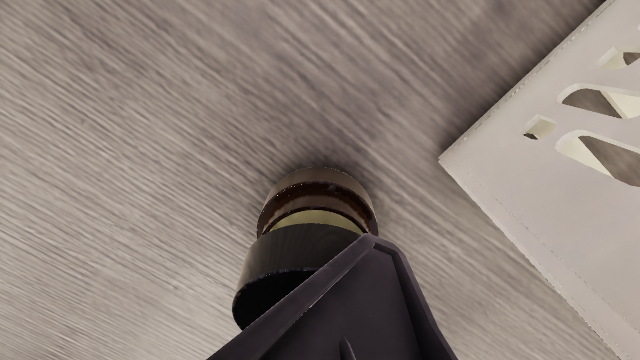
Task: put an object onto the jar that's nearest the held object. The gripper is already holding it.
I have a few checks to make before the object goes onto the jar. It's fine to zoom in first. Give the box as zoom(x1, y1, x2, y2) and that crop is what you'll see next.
zoom(160, 150, 370, 360)
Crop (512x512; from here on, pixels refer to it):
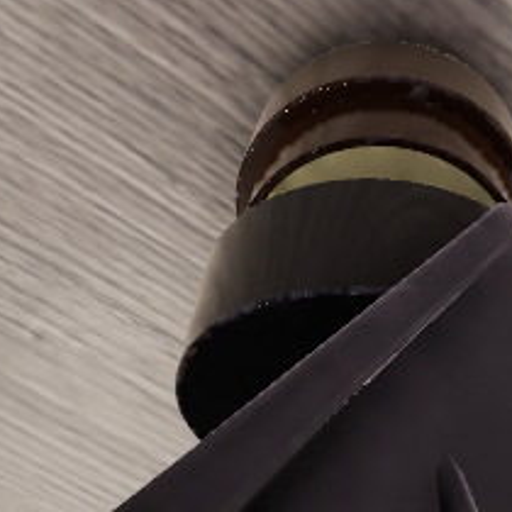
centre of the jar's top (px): [380, 265]
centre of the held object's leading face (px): [378, 300]
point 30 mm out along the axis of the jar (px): [369, 440]
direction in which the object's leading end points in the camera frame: [0.04, -0.61, 0.79]
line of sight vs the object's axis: 53.6°
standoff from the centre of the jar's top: 7 mm
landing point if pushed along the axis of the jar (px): [380, 266]
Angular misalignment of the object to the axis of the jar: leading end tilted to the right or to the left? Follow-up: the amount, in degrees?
0.1° right
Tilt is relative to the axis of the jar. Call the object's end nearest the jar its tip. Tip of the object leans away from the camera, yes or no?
No
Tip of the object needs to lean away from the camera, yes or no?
Yes
